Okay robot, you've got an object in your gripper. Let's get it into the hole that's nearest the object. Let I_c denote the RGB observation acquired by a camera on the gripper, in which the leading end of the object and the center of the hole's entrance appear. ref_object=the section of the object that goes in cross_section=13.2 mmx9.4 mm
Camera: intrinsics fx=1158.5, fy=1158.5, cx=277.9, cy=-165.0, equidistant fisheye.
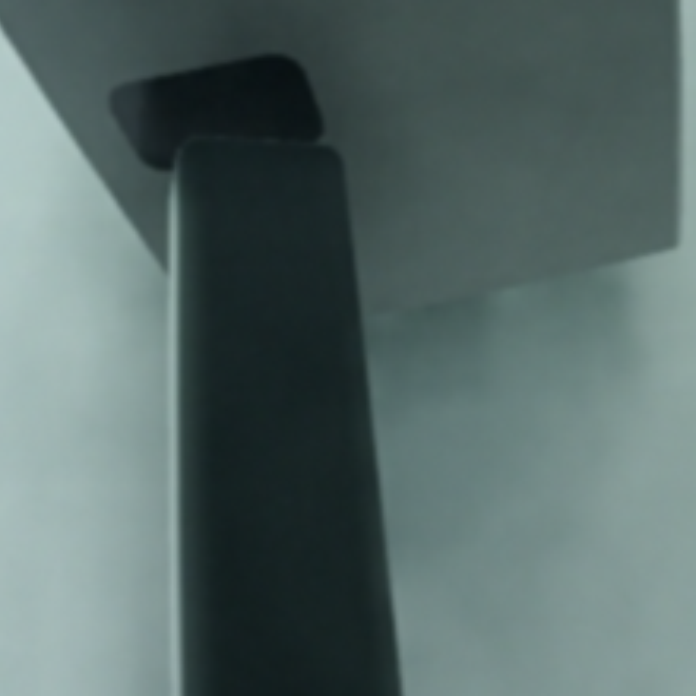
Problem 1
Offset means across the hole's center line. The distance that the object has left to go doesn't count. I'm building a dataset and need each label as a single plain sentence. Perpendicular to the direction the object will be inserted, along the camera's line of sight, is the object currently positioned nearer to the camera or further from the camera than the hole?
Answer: It is positioned further from the camera.
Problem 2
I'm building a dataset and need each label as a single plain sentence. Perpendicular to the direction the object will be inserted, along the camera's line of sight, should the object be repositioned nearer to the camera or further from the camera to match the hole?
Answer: It should be repositioned nearer to the camera.
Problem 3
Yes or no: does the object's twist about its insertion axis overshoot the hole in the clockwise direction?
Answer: Yes
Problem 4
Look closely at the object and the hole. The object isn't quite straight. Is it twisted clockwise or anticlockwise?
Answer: clockwise
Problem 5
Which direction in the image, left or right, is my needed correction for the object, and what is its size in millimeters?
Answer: Left, 3 mm
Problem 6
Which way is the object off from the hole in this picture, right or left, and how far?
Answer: Right, 3 mm
